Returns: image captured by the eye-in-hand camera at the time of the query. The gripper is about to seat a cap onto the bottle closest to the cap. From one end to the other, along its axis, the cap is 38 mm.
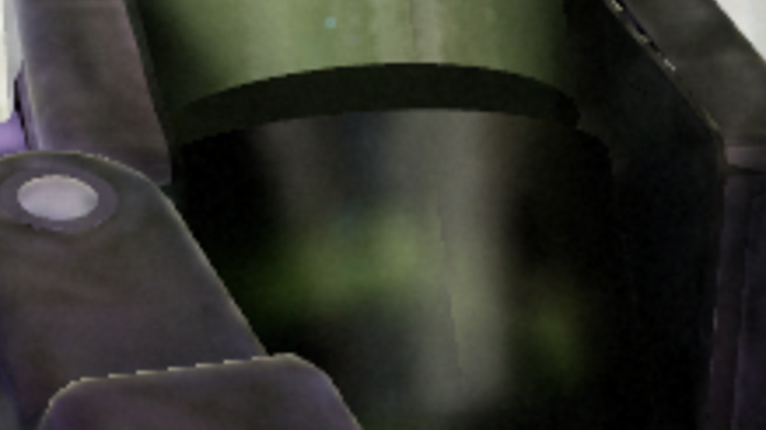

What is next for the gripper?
Swing the cap's tail end 2° closer to the camera, pivoting on its leading end. Then slide it straight on.
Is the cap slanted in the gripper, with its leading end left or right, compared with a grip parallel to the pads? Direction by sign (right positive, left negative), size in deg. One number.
0
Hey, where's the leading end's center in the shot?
(358, 181)
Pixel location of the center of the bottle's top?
(356, 139)
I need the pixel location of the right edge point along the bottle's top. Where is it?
(582, 119)
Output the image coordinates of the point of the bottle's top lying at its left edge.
(138, 158)
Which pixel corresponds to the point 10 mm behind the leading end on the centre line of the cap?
(378, 343)
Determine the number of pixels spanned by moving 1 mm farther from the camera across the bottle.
5.0
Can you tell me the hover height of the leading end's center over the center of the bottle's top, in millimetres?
2.6
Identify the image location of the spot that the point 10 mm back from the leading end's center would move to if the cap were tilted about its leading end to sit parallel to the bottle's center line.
(379, 342)
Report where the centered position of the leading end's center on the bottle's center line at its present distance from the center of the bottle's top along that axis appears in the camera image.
(362, 179)
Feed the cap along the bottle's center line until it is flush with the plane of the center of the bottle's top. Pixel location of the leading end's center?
(352, 141)
